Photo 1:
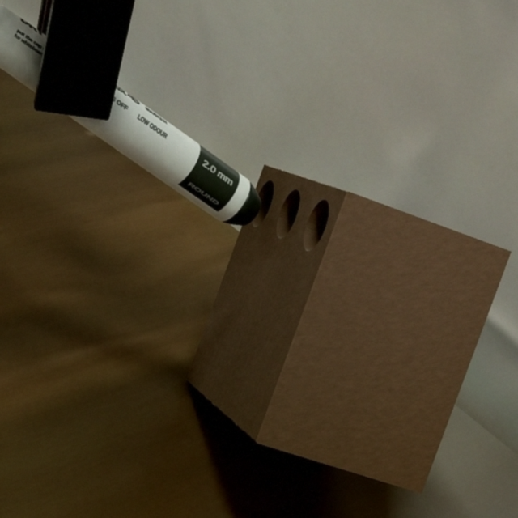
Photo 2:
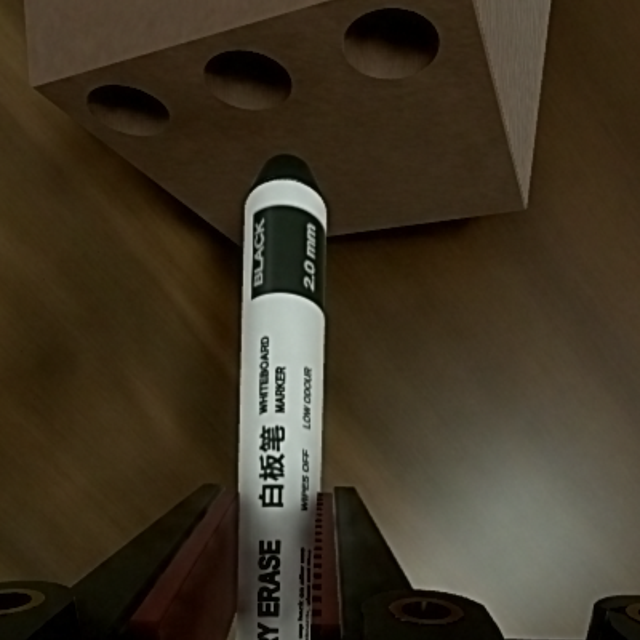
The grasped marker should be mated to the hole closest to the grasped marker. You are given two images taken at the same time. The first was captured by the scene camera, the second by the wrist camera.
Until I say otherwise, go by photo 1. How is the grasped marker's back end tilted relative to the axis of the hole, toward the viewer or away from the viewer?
toward

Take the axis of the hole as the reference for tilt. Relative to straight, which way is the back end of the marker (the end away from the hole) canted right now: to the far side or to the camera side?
Camera side

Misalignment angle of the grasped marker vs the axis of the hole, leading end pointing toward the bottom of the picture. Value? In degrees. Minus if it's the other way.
14.0

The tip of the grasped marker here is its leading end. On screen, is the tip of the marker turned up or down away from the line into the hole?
down

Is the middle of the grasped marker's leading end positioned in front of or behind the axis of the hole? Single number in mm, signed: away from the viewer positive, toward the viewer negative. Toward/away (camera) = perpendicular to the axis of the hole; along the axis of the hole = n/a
-7.2

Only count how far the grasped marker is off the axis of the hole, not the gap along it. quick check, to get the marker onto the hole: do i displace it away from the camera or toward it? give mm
away from the camera, 7.2 mm

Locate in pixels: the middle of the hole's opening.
[288, 213]

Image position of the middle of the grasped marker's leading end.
[251, 212]

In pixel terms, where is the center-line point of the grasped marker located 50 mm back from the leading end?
[135, 130]

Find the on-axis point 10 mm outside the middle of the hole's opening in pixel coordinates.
[261, 204]

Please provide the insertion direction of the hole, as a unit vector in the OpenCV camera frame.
[0.89, 0.31, 0.32]

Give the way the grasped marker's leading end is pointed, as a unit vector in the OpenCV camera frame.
[0.74, 0.51, 0.45]

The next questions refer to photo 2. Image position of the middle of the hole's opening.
[248, 82]

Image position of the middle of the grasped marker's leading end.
[286, 174]

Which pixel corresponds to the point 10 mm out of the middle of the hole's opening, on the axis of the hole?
[247, 143]

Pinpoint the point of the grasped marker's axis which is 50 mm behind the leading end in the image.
[281, 418]

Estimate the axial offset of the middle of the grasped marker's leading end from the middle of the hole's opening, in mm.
14.8 mm

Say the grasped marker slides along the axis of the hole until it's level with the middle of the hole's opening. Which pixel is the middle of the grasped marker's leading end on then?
[289, 85]

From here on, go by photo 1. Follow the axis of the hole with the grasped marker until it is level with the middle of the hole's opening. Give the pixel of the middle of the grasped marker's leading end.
[291, 226]
